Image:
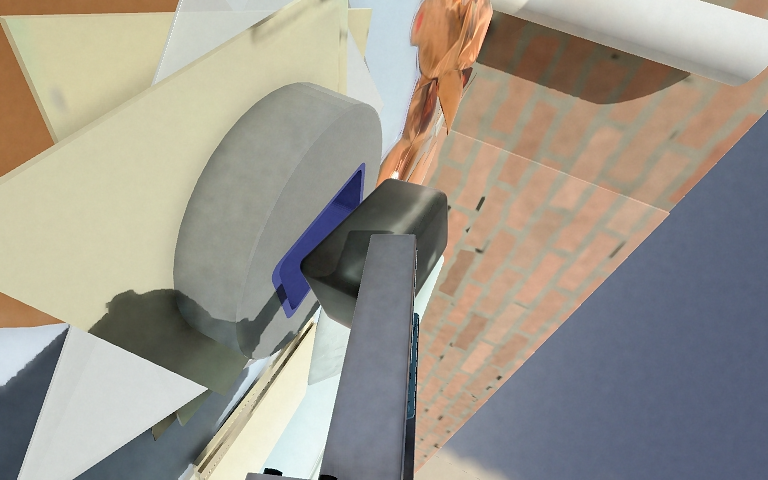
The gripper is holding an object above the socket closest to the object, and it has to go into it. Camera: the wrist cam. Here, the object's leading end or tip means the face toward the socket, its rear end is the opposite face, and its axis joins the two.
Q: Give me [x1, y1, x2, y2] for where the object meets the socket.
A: [230, 90, 520, 380]
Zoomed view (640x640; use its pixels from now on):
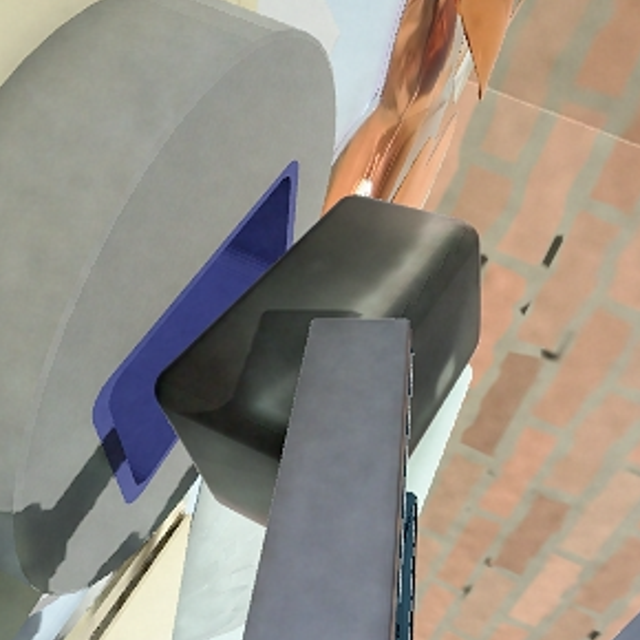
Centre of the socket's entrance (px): (217, 322)
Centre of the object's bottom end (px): (276, 334)
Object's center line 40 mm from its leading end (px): (416, 387)
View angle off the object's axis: 59°
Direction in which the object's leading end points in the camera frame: [-0.85, -0.30, 0.44]
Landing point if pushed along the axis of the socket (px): (222, 309)
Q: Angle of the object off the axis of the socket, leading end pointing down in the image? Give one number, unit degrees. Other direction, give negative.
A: +3
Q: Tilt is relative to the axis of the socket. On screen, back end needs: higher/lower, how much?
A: Lower, 3°
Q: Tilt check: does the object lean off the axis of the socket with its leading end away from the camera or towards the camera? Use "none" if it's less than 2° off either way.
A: Away
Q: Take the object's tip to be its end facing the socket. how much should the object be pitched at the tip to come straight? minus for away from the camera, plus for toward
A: +18°
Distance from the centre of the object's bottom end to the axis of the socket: 3.7 mm
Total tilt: 18°
